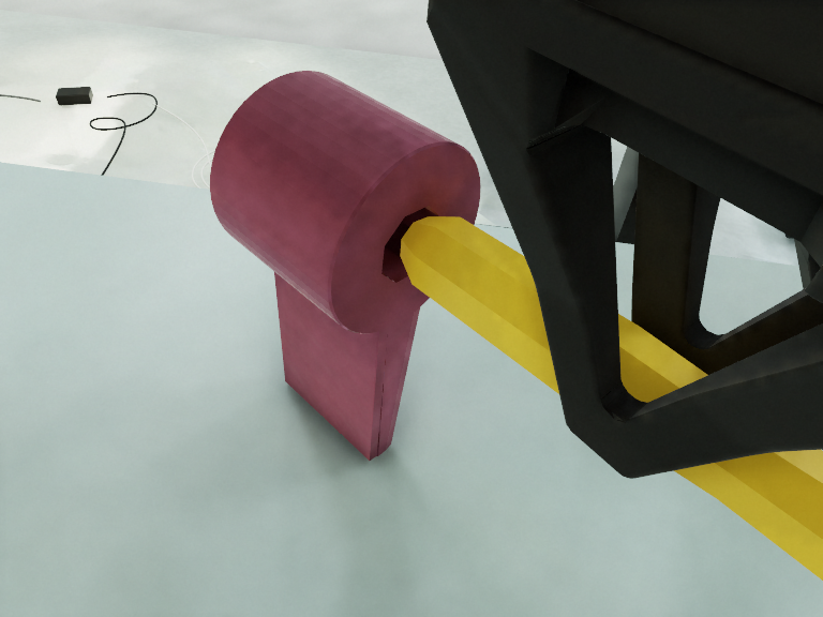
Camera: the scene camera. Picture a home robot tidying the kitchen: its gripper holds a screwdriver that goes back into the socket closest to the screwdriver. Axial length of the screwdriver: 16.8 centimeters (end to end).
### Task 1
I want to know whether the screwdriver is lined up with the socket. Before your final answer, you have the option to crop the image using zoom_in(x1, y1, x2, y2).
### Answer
zoom_in(250, 140, 540, 430)
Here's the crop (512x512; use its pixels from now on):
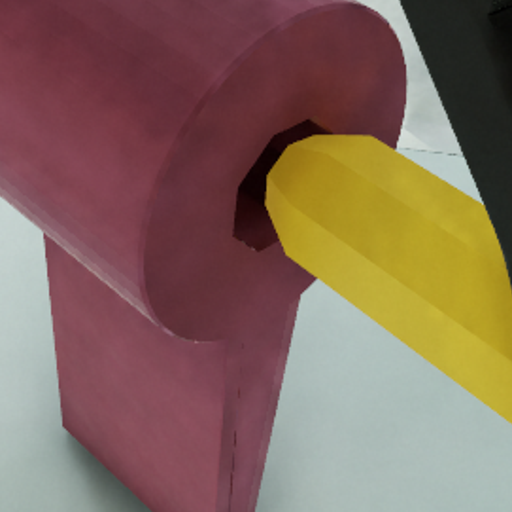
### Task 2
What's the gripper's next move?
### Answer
Tilt the screwdriver's back end 7° away from the viewer, pivoting on its leading end. Shift the screwdriver 1.9 mm toward the bottom of the picture. Then guide it straight in.
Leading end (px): (298,176)
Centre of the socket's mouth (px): (286,185)
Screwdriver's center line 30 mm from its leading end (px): (468,292)
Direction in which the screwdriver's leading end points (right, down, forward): [-0.65, -0.51, 0.56]
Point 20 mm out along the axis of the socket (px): (401,263)
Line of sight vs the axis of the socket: 59°
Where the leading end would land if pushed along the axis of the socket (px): (292,173)
